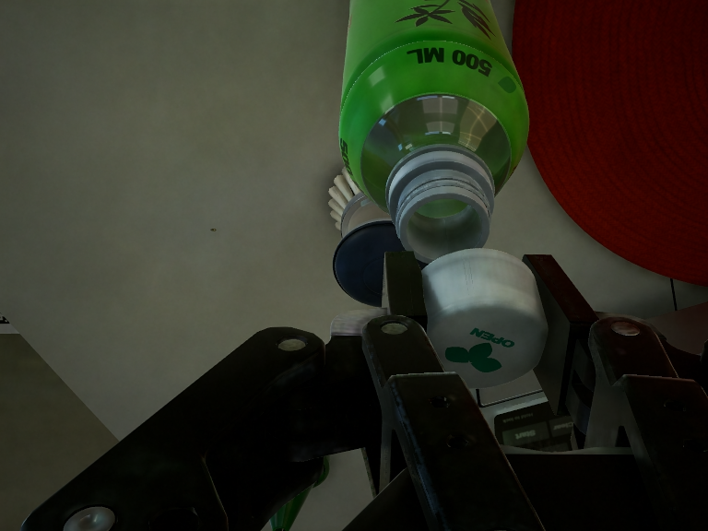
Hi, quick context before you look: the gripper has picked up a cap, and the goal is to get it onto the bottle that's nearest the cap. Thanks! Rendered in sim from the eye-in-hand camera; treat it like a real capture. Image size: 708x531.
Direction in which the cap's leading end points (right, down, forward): [-0.01, -0.68, 0.73]
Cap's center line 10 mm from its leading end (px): (477, 325)
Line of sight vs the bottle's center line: 36°
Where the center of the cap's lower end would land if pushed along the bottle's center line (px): (458, 209)
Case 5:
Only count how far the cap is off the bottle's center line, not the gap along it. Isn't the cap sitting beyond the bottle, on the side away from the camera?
No
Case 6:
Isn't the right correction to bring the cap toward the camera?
No
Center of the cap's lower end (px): (471, 293)
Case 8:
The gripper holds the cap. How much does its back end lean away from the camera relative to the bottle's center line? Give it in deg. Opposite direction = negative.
5
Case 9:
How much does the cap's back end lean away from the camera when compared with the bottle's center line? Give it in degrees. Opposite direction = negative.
5
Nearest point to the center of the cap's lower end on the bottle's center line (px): (454, 316)
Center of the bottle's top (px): (444, 231)
